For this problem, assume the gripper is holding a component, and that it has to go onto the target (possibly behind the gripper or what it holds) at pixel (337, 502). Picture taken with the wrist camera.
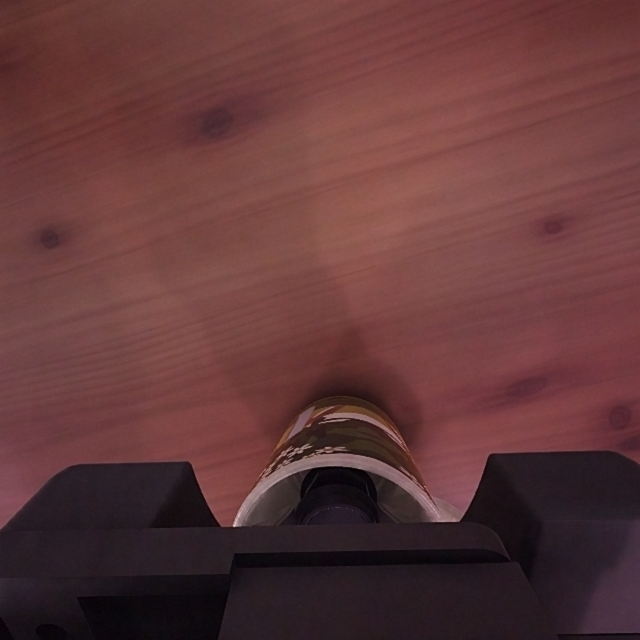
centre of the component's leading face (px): (336, 519)
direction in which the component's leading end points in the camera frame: [0.01, -0.27, 0.96]
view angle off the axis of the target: 35.6 deg
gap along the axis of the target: 9.1 mm
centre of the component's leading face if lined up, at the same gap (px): (337, 516)
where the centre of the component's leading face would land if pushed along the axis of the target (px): (337, 504)
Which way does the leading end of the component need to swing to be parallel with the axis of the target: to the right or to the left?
right
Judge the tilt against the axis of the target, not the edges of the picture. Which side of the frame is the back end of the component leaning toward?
Right
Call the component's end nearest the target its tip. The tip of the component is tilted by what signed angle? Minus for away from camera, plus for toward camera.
+8.8°
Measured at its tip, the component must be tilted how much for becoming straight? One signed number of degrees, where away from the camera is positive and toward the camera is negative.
+8.8°
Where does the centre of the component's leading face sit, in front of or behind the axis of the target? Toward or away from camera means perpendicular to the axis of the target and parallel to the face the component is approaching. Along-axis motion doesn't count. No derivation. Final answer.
behind
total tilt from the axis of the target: 10.0 deg
